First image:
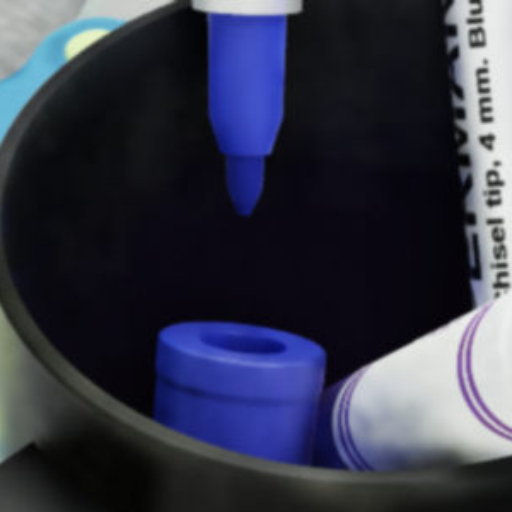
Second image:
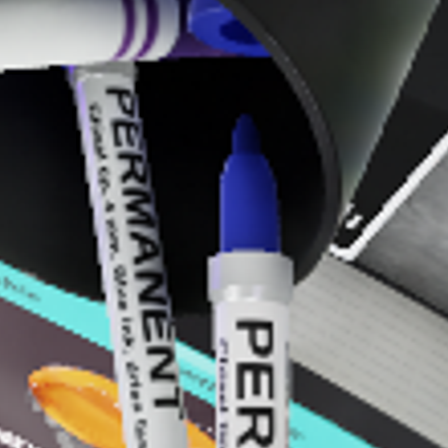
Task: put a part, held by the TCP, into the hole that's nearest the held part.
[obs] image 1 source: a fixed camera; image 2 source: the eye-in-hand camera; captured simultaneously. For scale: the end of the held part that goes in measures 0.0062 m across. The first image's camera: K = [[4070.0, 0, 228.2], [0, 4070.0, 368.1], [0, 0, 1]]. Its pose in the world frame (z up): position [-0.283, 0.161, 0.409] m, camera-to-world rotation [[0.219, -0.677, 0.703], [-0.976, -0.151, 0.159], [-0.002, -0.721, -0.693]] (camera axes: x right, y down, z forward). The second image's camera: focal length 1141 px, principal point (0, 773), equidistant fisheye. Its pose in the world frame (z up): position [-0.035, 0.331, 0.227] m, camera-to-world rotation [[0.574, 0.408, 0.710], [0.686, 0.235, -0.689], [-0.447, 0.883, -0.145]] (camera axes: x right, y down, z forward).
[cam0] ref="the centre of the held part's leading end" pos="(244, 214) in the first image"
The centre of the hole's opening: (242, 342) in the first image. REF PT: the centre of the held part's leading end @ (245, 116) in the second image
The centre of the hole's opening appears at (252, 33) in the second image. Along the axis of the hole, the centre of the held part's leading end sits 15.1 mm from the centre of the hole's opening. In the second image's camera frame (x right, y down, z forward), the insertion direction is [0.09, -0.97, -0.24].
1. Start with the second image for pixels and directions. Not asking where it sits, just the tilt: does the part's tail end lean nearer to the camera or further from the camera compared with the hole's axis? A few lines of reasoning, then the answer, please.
If it were straight, the part would be seen about 70° from end-on
It's seen about 68° from end-on
Its tail end leans 70 - 68 = 2° nearer to the camera, so its leading end points further from the camera
Final answer: Nearer
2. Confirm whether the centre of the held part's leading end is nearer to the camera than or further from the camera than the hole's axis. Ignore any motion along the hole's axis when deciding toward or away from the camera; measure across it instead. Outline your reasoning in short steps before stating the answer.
The second image: leading end at (245, 116), hole at (252, 33)
The first image: leading end at (244, 214), hole at (242, 342)
Let g be the gap along the axis, d the offset away from the second image's camera, and s the offset to the right in the second image
s ≈ -0.3 mm
In the second image it looks 12.7 mm out along the axis: 0.91 g + 0.41 d = 12.7
In the first image it looks -1.5 mm across the axis (right is positive): 0.71 d - 0.7 s = -1.5
Solving: g = 15.0 mm, d = -2.4 mm
Final answer: Nearer
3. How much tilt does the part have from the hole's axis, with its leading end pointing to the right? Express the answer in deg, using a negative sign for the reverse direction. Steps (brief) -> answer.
Leading end at (245, 116)
30 mm back along its center line: (250, 308)
If it were straight, that would be at (230, 308)
The difference has a component of 20.5 px to the right
At about 7.03 px/mm, that's 20.5 / 7.03 = 2.9 mm
Its tail end leans asin(2.9 / 30) = 6° that way, so its leading end points to the left
Final answer: -6
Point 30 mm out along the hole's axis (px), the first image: (272, 81)
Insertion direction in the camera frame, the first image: [-0.11, 0.97, 0.24]
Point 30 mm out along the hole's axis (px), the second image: (239, 214)
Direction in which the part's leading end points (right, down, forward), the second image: [0.00, -0.98, -0.19]
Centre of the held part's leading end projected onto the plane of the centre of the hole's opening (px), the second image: (250, 26)
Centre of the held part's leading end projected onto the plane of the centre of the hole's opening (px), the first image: (229, 344)
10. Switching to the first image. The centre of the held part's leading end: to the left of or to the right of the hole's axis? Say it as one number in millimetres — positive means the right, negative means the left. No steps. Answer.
-1.5
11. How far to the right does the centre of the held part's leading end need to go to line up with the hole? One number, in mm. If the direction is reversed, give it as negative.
1.5
